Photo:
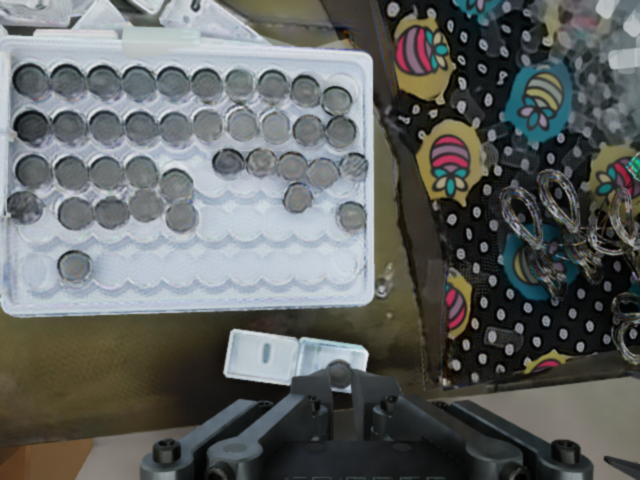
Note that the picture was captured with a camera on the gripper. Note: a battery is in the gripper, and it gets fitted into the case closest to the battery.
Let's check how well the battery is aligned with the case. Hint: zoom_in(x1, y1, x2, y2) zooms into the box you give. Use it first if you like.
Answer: zoom_in(240, 310, 390, 460)
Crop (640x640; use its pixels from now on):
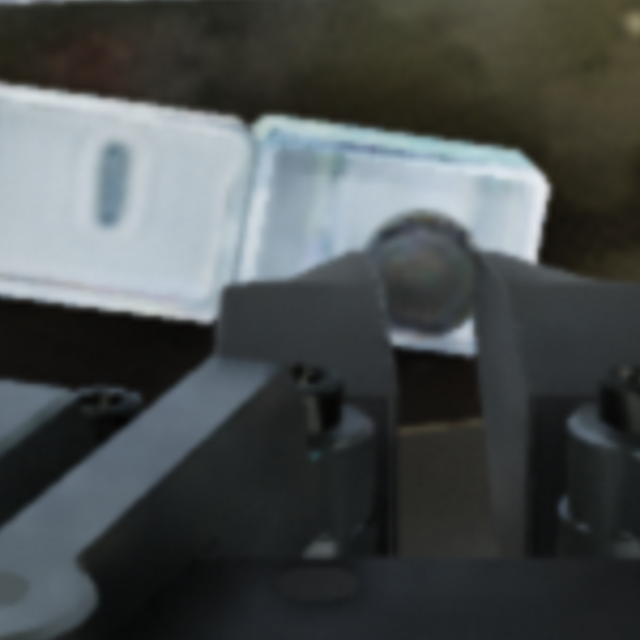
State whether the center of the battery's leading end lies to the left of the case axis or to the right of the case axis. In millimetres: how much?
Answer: 2.1 mm right
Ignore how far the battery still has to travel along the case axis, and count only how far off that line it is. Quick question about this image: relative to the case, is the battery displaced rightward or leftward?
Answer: It's displaced rightward.
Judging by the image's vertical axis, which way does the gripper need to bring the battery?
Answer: Up
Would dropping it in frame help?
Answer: No
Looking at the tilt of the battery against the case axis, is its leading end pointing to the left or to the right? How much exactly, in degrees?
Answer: 8.3° right
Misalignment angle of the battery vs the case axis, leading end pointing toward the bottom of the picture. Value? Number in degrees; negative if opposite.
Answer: -3.8
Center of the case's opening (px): (392, 246)
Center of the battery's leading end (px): (420, 268)
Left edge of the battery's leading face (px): (357, 268)
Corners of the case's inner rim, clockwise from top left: (275, 144), (536, 182), (507, 346), (246, 312)
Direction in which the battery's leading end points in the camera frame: [-0.02, -0.09, 1.00]
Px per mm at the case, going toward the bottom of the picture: 10.8
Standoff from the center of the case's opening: 2.9 mm
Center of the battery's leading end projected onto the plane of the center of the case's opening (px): (414, 260)
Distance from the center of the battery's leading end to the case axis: 2.5 mm
